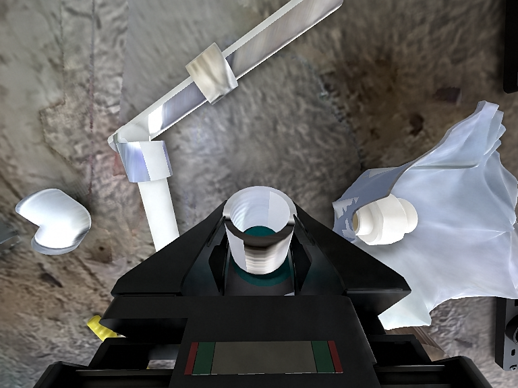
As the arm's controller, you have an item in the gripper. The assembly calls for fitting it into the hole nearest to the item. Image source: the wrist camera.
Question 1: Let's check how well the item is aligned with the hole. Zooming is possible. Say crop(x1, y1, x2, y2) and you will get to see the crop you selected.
crop(200, 190, 310, 300)
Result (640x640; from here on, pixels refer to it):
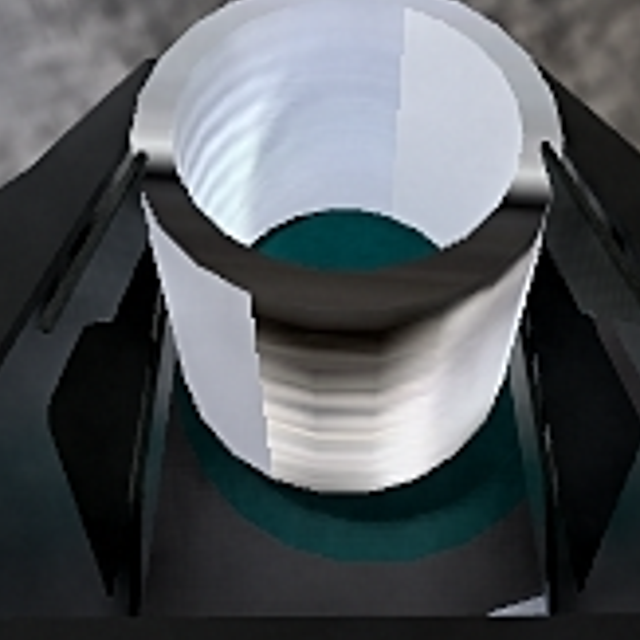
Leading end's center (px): (343, 320)
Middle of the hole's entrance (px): (371, 343)
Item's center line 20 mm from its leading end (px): (345, 236)
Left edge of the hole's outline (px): (206, 356)
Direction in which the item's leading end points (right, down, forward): [-0.01, 0.72, 0.69]
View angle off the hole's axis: 26.5°
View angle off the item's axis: 28.4°
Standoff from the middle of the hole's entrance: 7 mm
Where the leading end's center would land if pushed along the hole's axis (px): (346, 343)
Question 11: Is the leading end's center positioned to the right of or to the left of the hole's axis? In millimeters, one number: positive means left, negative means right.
4
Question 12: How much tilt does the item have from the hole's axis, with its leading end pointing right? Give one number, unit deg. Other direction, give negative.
-3.2
